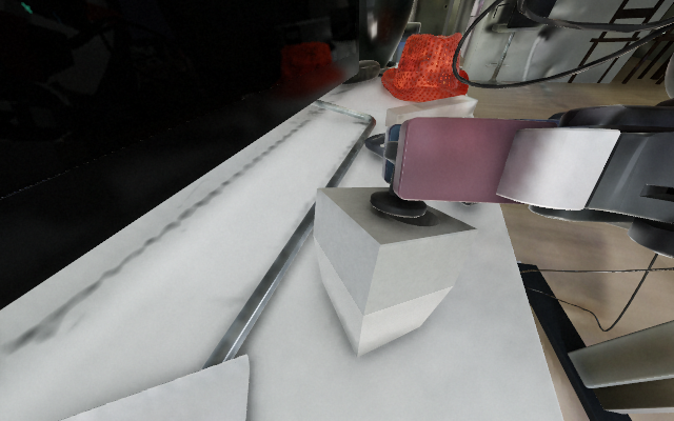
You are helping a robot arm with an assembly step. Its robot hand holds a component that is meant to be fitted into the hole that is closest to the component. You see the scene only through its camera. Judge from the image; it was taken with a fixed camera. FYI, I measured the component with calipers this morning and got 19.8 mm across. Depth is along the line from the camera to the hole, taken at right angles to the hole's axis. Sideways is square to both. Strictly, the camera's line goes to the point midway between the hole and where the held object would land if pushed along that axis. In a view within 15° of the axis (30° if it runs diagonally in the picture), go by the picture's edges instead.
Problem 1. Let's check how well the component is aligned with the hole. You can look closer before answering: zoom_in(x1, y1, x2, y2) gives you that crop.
zoom_in(300, 140, 480, 320)
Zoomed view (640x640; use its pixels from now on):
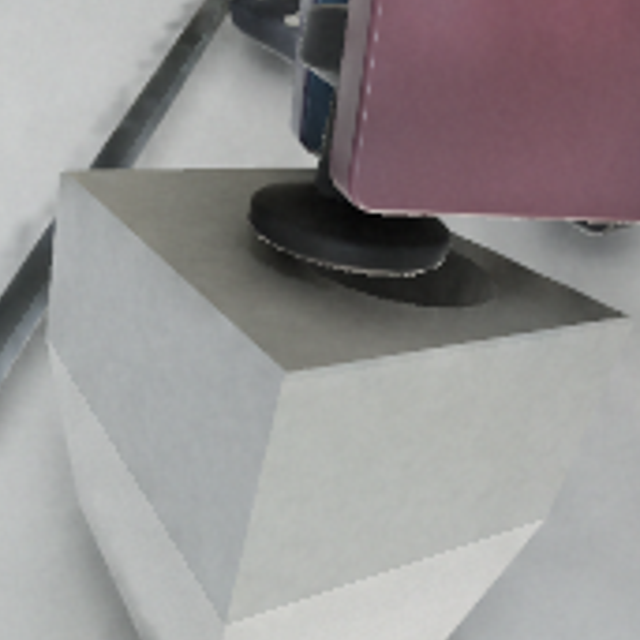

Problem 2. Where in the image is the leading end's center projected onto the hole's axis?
(395, 237)

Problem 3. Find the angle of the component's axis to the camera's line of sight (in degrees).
72°

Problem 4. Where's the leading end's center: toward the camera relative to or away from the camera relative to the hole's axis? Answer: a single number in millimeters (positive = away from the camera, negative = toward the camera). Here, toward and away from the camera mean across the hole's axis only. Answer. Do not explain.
-4.2

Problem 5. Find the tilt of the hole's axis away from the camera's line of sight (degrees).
71°

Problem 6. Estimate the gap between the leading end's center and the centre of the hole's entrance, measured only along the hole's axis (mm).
2.7 mm

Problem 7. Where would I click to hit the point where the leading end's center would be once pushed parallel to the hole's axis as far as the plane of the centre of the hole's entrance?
(336, 261)

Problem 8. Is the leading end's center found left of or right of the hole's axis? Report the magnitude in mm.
Left, 5.1 mm

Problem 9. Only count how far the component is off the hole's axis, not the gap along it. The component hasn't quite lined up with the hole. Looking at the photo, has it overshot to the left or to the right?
It has overshot to the left.

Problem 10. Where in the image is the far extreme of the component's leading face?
(352, 212)

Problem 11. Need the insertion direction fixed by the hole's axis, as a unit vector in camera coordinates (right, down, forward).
[-0.12, 0.92, 0.38]

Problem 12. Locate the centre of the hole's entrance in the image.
(388, 260)

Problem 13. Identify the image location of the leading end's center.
(342, 238)
